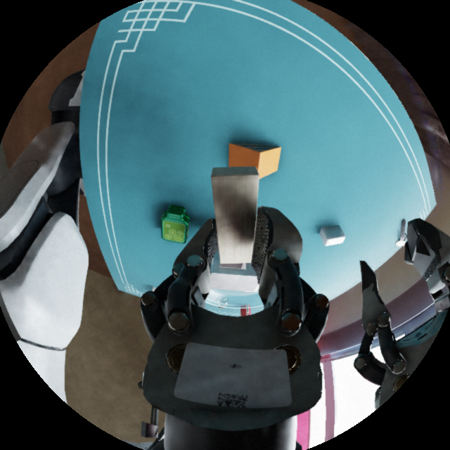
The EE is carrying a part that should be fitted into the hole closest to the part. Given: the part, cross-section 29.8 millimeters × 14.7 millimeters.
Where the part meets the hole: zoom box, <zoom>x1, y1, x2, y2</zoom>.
<zoom>140, 100, 340, 300</zoom>
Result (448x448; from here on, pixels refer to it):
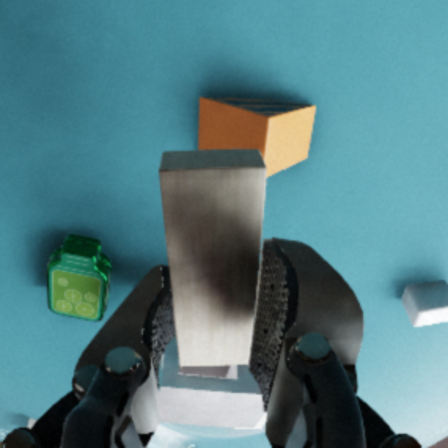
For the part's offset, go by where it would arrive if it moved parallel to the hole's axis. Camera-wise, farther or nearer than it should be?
Nearer
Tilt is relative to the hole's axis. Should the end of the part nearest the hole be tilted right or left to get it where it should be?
left
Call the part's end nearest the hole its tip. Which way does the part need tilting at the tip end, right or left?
Left
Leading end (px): (213, 352)
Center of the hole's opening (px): (208, 364)
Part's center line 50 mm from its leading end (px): (213, 265)
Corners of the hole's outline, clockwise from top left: (179, 349), (236, 354), (237, 379), (178, 374)
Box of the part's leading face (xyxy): [179, 338, 248, 367]
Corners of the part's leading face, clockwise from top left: (180, 341), (245, 338), (248, 364), (179, 367)
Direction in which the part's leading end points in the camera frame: [0.05, 0.75, 0.66]
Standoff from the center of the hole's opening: 25.9 mm
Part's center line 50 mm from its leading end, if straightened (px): (242, 270)
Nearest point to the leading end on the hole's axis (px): (218, 334)
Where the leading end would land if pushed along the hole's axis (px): (202, 381)
